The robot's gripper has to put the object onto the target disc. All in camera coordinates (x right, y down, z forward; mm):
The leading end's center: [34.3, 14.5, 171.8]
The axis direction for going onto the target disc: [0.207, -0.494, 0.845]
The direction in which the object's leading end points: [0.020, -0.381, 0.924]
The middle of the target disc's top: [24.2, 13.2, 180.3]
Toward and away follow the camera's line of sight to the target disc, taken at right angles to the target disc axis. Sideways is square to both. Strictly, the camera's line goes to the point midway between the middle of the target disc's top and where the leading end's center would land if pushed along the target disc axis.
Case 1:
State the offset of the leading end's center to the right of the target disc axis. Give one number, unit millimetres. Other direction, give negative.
11

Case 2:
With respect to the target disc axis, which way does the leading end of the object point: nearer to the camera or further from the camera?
Further

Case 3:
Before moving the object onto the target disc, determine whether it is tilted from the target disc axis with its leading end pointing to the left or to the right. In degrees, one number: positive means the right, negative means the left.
-10.6

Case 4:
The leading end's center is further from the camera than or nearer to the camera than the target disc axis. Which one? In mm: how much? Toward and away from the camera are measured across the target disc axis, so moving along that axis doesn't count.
3 mm nearer
